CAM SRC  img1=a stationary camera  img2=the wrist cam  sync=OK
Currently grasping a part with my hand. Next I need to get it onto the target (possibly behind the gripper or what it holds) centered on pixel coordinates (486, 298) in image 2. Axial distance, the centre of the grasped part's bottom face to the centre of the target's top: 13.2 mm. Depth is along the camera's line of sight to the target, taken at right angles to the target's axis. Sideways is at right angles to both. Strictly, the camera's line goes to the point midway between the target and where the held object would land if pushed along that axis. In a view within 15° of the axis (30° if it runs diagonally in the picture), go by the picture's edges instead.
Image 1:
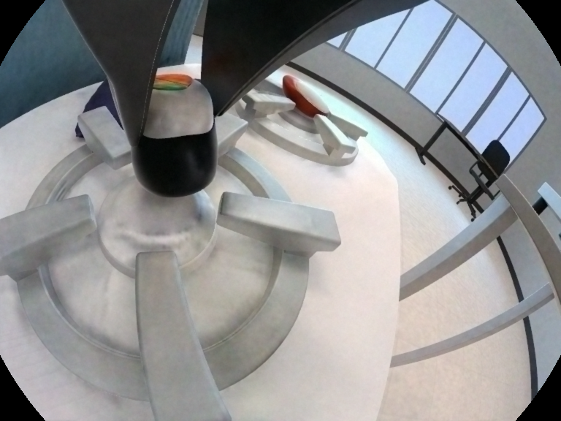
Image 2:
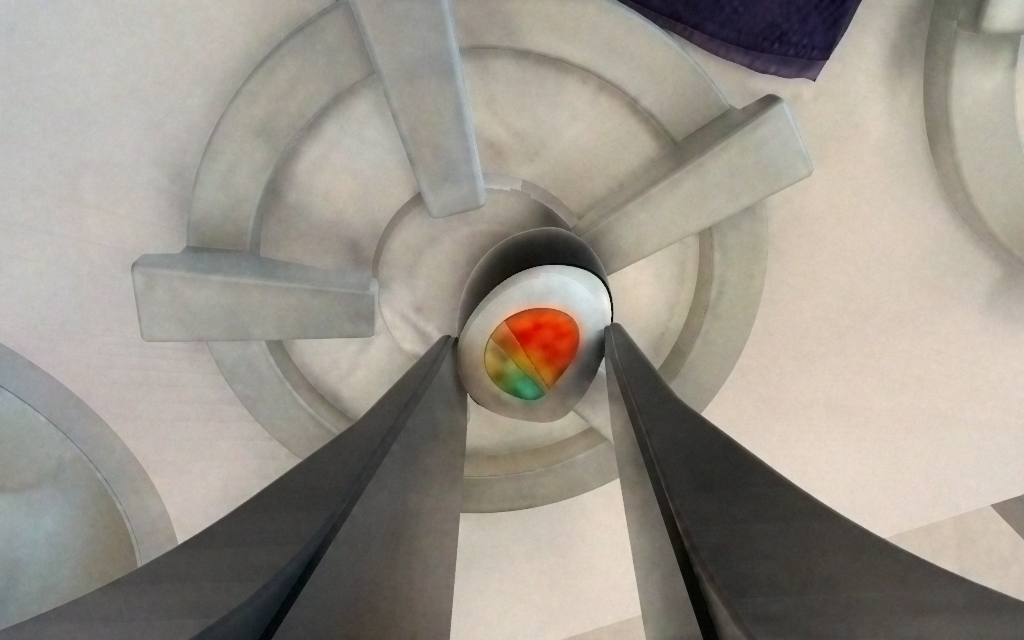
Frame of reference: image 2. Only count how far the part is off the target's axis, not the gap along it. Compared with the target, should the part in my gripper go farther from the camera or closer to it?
It should go farther from the camera.

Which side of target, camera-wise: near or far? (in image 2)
Near.

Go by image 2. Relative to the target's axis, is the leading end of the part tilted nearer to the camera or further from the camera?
further

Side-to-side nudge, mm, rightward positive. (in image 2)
-9.5 mm

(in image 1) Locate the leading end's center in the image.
(173, 165)

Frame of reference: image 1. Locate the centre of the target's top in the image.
(155, 205)

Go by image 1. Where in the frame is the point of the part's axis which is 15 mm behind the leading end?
(174, 127)

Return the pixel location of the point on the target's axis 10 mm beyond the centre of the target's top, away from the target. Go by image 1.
(154, 186)

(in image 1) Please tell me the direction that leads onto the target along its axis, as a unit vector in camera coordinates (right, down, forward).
[-0.38, 0.62, 0.68]

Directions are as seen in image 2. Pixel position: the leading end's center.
(532, 305)

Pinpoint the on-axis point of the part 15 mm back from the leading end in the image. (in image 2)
(537, 333)

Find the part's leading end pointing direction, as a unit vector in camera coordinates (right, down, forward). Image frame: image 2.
[-0.03, -0.36, 0.93]

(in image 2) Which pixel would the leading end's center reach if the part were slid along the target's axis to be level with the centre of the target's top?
(526, 280)

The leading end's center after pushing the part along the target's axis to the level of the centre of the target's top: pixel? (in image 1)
(172, 191)

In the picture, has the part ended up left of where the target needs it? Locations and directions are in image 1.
No

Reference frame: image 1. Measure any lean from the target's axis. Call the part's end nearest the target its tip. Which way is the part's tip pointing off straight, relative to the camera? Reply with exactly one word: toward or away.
toward

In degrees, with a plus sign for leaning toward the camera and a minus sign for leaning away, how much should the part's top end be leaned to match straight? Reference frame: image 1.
+3.8°

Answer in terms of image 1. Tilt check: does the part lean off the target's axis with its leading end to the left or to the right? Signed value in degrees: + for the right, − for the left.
3.8

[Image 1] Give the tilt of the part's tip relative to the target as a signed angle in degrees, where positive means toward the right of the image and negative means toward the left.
+3.8°
